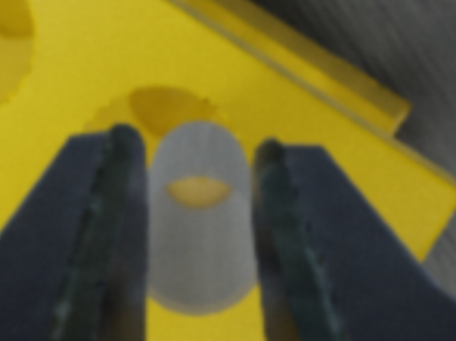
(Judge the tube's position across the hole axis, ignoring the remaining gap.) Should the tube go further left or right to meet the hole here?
left

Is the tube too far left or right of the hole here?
right

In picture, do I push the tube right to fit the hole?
No

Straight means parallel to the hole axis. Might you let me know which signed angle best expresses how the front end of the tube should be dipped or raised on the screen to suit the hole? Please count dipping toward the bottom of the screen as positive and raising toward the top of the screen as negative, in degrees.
-5°

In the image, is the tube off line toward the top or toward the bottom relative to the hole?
Toward the top

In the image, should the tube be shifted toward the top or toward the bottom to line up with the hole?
Toward the bottom

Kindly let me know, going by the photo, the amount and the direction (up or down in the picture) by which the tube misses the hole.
Up, 1.8 mm
